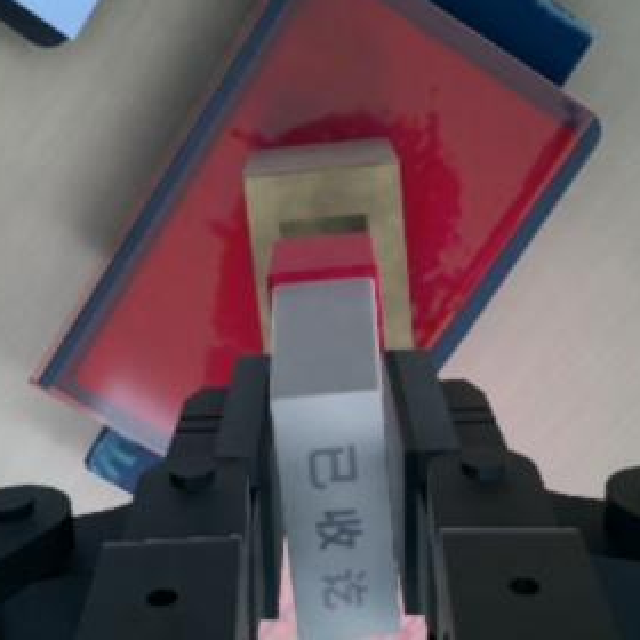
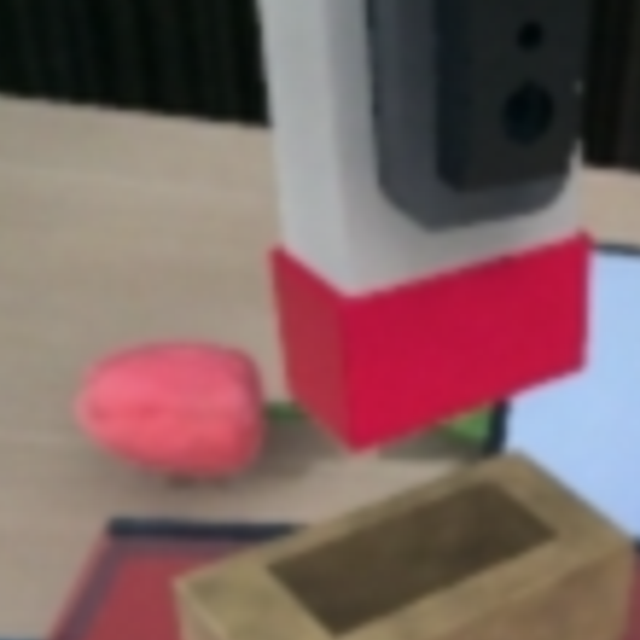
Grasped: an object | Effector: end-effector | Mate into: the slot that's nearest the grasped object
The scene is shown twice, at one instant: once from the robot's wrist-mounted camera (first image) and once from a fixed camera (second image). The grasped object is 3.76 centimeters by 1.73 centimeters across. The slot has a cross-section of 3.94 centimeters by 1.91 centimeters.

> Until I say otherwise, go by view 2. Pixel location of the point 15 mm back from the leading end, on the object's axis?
(440, 285)

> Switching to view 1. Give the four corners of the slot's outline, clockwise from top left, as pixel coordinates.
(272, 222), (367, 213), (383, 396), (293, 404)

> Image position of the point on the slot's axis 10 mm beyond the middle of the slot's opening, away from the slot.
(330, 326)

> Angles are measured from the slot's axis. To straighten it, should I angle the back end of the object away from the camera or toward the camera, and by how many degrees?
Toward the camera, 1.8 degrees

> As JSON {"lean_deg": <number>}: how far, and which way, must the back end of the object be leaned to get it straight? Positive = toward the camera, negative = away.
{"lean_deg": 1.8}

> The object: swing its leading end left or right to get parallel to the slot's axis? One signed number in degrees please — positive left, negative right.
0.3

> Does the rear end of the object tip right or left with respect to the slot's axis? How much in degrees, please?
0.3 deg left

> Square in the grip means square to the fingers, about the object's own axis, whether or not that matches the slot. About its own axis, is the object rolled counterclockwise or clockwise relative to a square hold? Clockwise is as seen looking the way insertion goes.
counterclockwise

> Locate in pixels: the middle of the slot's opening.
(329, 311)

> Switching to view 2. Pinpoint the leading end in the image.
(443, 382)

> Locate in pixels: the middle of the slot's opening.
(419, 550)

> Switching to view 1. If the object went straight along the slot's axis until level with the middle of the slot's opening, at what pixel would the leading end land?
(328, 292)

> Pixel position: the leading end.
(331, 336)

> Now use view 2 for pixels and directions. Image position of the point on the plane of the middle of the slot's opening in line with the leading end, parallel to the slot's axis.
(443, 541)

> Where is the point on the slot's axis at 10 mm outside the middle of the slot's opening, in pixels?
(418, 497)

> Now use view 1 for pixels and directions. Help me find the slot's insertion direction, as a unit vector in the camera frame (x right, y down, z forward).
[-0.02, -0.30, 0.95]

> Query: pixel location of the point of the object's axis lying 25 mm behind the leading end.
(333, 392)

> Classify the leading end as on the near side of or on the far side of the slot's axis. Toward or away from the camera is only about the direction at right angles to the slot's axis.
near side

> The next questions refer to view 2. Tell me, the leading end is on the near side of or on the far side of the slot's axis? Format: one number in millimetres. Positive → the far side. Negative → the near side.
2.1

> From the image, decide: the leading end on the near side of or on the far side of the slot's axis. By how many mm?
2.1 mm to the far side

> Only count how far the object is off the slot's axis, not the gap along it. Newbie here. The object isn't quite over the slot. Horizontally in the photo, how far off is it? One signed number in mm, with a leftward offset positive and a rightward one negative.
-3.6 mm

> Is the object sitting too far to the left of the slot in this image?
No
